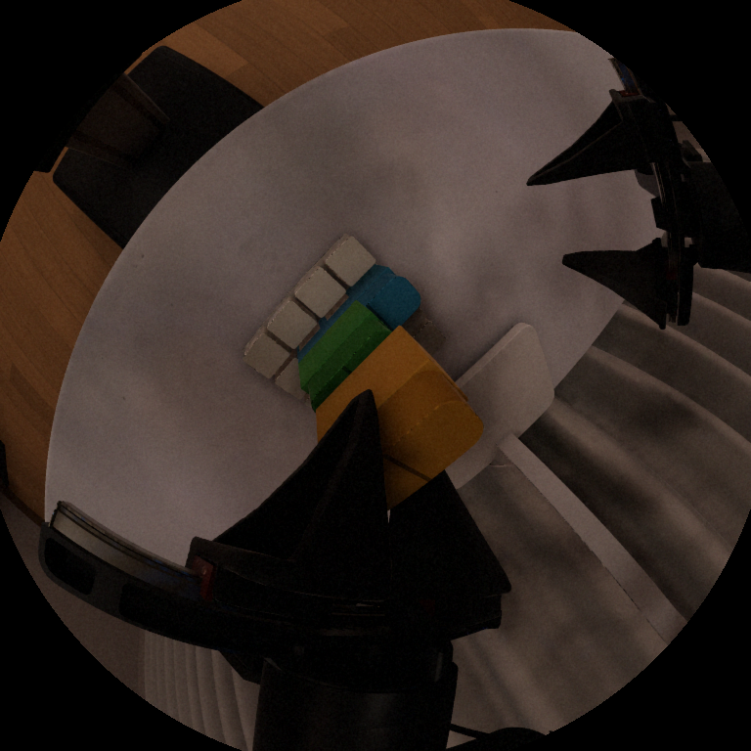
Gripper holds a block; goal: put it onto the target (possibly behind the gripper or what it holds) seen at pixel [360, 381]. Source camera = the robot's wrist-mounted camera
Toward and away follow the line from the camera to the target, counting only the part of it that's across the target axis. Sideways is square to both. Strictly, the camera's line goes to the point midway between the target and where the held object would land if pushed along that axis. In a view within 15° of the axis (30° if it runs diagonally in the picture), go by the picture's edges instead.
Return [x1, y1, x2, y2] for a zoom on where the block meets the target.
[230, 290, 470, 530]
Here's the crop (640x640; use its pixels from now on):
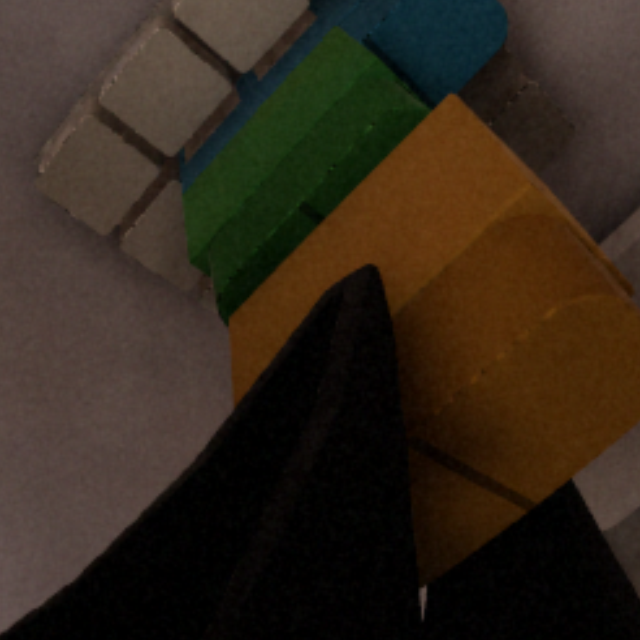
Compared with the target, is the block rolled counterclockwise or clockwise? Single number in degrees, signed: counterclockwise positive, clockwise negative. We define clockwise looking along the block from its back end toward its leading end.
1
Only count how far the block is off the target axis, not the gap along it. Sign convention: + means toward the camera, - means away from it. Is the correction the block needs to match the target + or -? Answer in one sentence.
The correction is +.
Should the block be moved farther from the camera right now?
No
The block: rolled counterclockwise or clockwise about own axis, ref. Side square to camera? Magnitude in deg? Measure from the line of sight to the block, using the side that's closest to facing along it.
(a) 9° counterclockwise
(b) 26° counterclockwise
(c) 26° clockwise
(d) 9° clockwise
b
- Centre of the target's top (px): [348, 242]
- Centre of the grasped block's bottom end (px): [387, 254]
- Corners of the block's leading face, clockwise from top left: [451, 90], [548, 187], [334, 387], [226, 319]
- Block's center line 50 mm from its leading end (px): [460, 438]
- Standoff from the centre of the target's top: 7 mm
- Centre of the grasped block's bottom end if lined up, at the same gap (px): [357, 258]
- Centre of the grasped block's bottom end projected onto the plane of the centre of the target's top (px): [377, 238]
